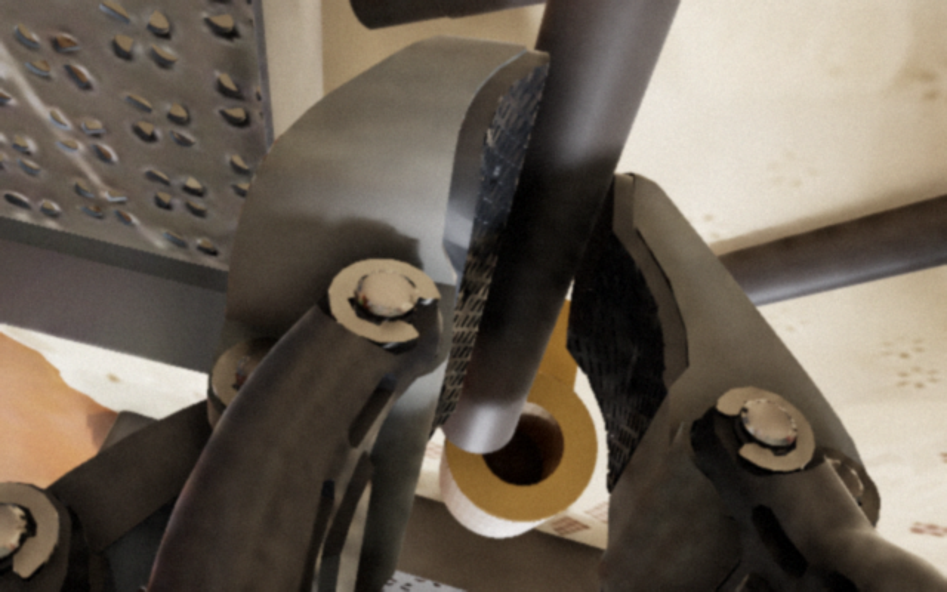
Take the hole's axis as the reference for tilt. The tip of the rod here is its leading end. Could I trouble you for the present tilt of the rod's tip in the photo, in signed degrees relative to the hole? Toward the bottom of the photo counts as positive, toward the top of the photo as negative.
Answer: +22°
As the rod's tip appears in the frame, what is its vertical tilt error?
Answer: Tip tilted down
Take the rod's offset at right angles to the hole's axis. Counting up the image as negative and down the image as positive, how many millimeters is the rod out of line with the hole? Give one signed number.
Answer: -2.6 mm
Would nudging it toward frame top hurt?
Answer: Yes
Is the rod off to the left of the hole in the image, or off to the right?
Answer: It's off to the left.
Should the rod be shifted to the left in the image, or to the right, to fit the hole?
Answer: It should be shifted to the right.
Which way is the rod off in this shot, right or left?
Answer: It's off to the left.
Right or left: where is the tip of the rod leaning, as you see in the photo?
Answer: left
